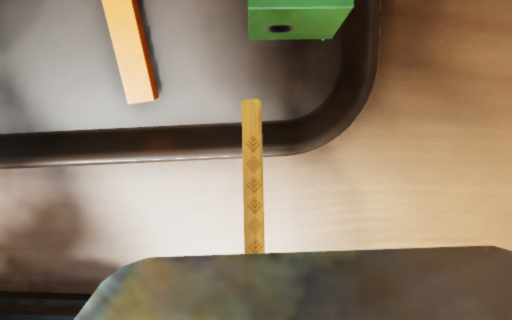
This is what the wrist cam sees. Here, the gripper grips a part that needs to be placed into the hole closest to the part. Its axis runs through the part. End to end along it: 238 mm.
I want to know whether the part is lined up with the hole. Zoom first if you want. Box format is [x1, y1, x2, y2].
[120, 0, 350, 230]
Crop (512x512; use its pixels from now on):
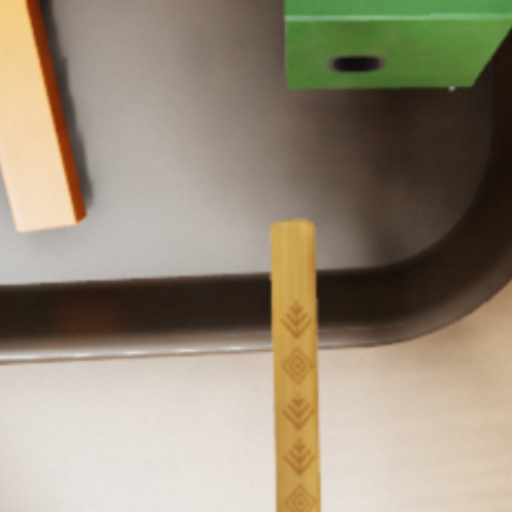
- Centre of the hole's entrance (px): (356, 64)
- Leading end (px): (292, 221)
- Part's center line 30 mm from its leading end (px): (296, 415)
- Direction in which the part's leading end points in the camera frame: [-0.02, -1.00, 0.00]
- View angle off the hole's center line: 73°
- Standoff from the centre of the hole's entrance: 27.4 mm
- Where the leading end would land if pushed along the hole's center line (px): (290, 44)
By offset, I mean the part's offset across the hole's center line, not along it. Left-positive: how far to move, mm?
-10.7 mm
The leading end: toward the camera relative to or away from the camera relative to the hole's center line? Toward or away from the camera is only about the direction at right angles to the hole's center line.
Toward
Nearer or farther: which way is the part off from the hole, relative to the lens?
Nearer
